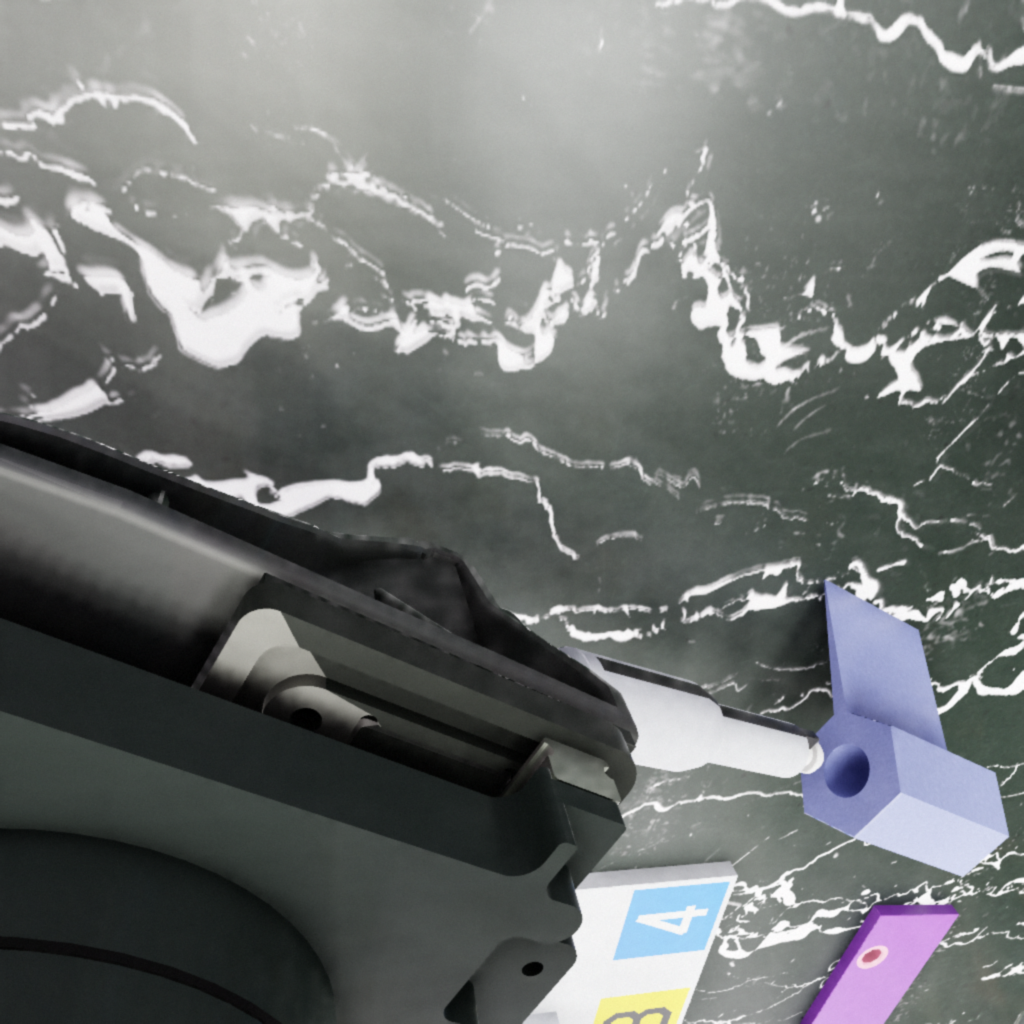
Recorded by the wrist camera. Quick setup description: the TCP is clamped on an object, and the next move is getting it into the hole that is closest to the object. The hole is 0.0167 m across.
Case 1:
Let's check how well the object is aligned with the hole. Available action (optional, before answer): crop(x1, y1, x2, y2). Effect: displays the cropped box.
crop(620, 630, 900, 910)
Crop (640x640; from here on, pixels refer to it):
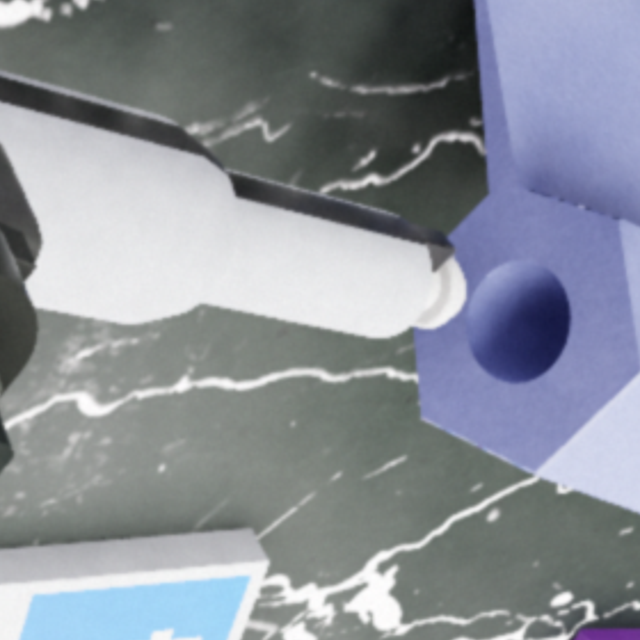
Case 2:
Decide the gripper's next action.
Swing the object's rear end 5° toward the top of the picture and 9° away from the viewer, pivoting on its leading end. Then guide it straight in.
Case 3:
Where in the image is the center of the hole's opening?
(517, 320)
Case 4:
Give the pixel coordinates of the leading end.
(441, 288)
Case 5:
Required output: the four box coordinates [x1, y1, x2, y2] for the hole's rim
[466, 260, 570, 383]
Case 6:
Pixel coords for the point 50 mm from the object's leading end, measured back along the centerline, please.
(199, 232)
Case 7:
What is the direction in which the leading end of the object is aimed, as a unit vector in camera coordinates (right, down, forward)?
[0.77, 0.30, 0.56]
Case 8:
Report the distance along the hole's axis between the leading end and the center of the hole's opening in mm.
15 mm
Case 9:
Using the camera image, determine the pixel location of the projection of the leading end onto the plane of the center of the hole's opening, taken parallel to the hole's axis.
(516, 319)
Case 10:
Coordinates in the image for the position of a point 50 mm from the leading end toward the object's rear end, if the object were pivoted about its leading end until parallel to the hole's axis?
(167, 178)
